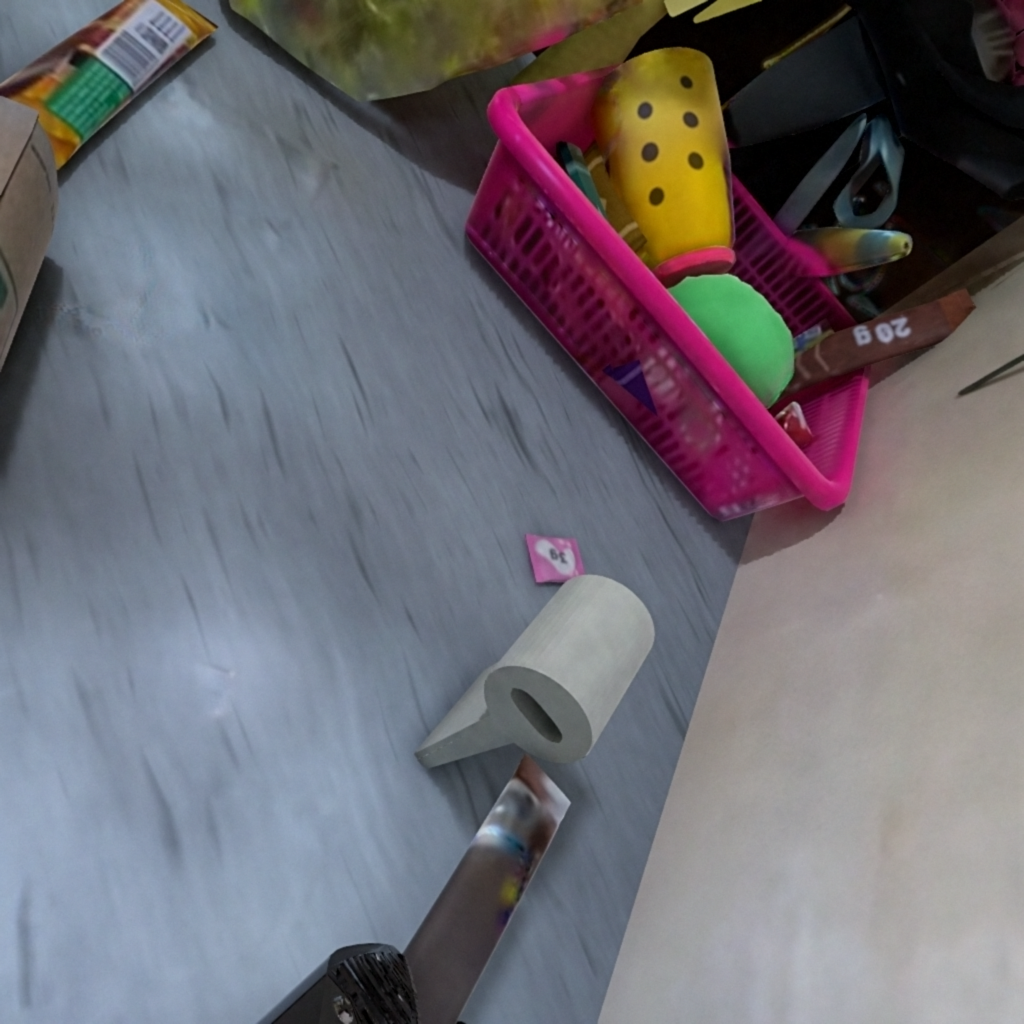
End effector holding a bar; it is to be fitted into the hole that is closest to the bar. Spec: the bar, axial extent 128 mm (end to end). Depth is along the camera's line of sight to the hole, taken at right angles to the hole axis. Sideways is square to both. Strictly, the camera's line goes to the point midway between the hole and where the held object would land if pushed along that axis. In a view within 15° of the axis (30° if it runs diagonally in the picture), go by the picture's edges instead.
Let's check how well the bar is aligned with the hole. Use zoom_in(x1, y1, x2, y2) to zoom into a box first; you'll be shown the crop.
zoom_in(310, 530, 720, 940)
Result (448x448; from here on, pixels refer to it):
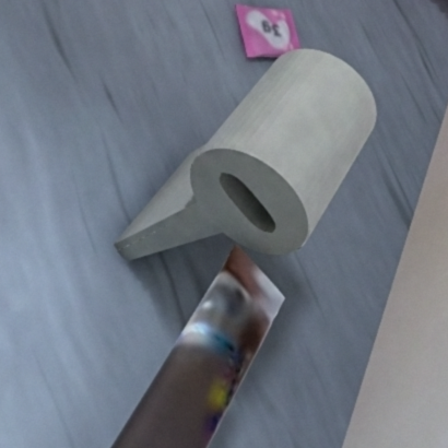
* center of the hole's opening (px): (247, 202)
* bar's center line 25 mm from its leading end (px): (220, 340)
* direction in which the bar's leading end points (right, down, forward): [0.47, -0.48, 0.74]

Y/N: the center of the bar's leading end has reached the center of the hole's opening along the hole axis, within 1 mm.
no
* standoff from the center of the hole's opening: 0.0032 m
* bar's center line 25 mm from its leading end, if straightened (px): (217, 338)
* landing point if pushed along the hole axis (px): (265, 262)

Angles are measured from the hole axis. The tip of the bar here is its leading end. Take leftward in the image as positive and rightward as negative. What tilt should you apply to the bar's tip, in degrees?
-2°

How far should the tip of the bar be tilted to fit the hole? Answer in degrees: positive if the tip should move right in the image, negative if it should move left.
+2°

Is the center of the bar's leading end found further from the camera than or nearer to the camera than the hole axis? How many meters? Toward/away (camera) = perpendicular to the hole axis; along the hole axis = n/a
further, 0.0183 m

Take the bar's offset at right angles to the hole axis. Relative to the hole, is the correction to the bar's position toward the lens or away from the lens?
Toward the lens
